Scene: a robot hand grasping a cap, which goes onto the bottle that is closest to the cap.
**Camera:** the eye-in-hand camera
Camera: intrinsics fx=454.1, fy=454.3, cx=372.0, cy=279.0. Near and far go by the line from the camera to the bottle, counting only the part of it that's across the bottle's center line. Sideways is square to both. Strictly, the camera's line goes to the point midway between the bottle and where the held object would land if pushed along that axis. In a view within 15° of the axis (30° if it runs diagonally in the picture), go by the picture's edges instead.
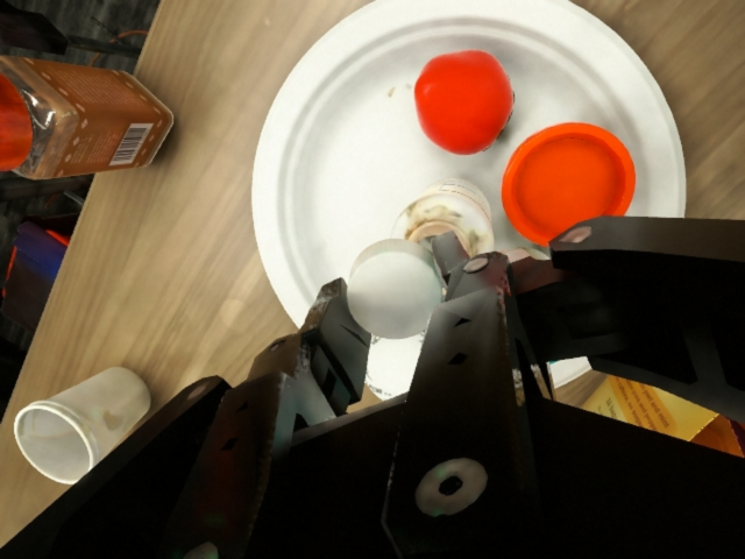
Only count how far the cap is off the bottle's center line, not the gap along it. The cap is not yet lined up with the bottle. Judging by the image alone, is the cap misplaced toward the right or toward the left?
Toward the left
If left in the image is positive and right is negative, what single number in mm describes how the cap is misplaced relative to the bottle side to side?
+8 mm
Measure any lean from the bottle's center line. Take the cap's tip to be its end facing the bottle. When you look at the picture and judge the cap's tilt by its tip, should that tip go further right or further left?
The tip should go further right.
